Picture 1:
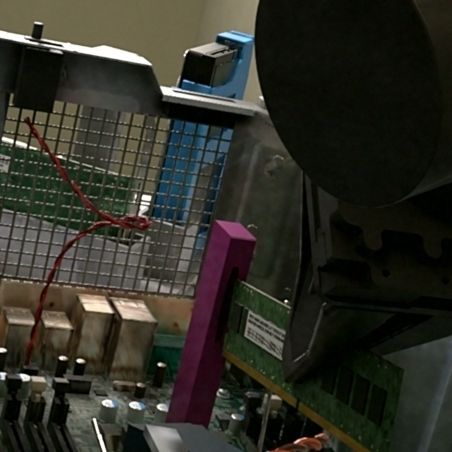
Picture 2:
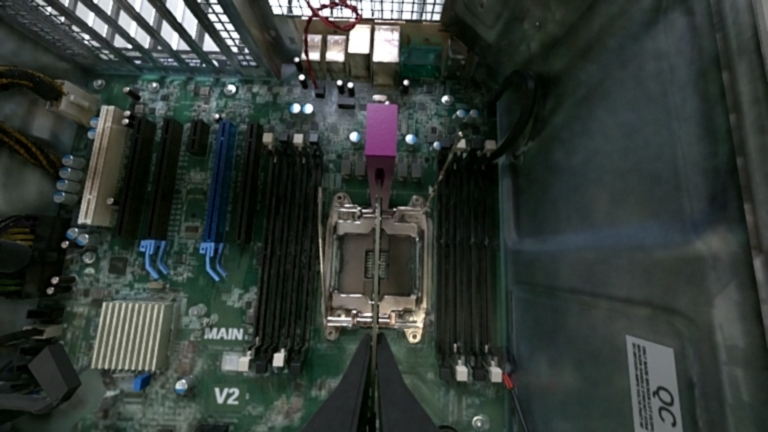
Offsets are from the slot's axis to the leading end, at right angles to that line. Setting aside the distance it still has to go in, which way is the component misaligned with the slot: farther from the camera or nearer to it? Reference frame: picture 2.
Farther
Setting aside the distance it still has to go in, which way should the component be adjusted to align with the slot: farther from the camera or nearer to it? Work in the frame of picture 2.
Nearer
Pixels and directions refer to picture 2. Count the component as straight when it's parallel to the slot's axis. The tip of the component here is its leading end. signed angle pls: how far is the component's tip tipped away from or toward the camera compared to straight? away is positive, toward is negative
+10°
